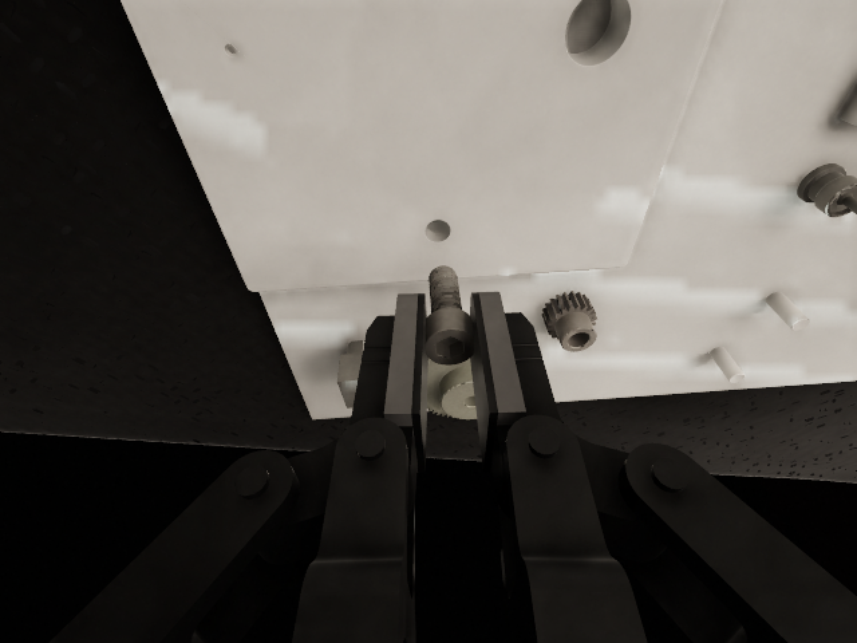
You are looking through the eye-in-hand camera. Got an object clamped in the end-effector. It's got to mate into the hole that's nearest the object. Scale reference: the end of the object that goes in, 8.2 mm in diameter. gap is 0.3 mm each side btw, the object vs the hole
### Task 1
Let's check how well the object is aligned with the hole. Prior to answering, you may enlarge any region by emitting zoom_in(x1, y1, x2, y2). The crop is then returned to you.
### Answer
zoom_in(310, 200, 590, 480)
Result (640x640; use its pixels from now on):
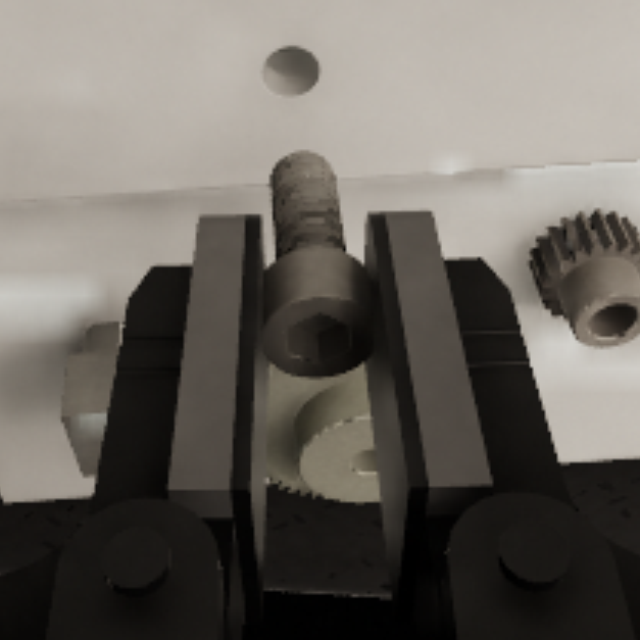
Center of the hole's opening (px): x=290, y=73
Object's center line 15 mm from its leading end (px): x=311, y=256
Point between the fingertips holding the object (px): x=317, y=317
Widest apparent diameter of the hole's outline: 58 px
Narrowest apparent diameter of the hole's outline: 49 px
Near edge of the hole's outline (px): x=287, y=47
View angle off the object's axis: 38 degrees
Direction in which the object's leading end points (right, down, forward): [-0.04, -0.69, 0.73]
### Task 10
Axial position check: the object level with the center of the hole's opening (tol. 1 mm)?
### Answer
No
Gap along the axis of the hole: 34.5 mm
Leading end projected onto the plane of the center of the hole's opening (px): x=283, y=36
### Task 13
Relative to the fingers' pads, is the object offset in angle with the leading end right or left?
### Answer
Left
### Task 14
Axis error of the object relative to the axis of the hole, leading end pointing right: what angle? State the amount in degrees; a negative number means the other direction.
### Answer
1
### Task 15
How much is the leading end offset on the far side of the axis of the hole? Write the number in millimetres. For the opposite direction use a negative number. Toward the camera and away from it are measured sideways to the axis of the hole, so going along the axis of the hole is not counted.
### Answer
-6.6
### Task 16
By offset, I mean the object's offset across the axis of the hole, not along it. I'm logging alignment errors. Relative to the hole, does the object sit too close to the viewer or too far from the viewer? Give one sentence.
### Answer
It sits too close to the viewer.
